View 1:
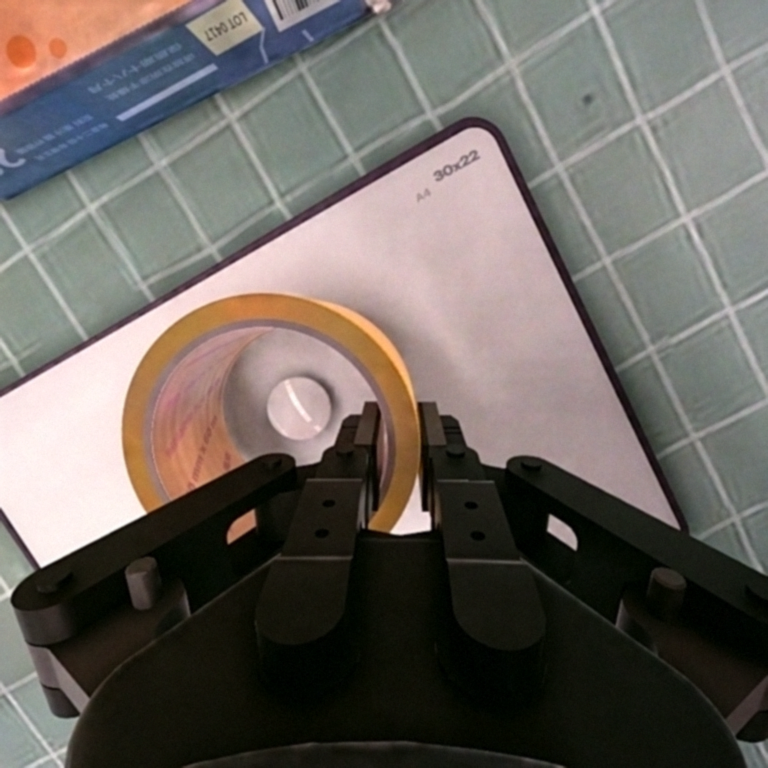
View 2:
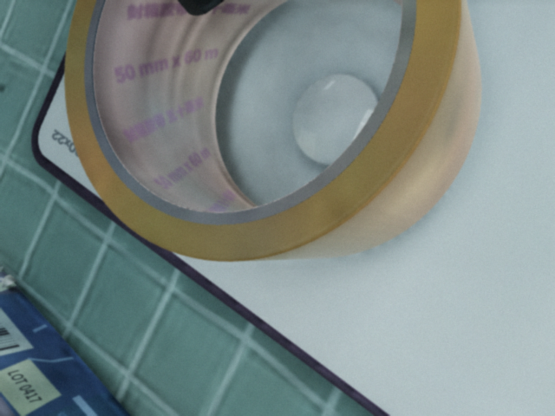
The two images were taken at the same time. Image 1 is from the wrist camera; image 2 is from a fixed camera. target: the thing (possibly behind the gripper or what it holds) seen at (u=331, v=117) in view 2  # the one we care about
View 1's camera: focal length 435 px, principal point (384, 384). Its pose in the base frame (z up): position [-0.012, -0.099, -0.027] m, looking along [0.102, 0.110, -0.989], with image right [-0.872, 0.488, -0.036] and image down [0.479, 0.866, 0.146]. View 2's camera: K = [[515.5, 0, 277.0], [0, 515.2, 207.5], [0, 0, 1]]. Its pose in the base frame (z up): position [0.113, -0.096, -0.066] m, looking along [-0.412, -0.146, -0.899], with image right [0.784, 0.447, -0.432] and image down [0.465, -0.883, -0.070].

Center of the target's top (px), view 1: (297, 409)
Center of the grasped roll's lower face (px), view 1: (306, 409)
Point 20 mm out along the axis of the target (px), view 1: (285, 420)
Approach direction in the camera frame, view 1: [0.04, -0.15, 0.99]
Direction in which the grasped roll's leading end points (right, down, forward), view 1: [0.04, -0.16, 0.99]
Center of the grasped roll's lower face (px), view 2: (318, 105)
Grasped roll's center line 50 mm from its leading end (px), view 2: (239, 47)
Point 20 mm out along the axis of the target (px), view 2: (306, 101)
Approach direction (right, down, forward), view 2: [0.43, 0.07, 0.90]
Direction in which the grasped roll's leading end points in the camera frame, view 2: [0.42, 0.08, 0.90]
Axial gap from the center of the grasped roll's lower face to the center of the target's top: 3 mm
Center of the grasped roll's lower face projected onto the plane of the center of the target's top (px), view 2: (321, 107)
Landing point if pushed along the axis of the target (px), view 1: (307, 408)
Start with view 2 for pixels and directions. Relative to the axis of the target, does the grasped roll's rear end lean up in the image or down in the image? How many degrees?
0 deg
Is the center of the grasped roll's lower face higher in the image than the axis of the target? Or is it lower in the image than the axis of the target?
Higher
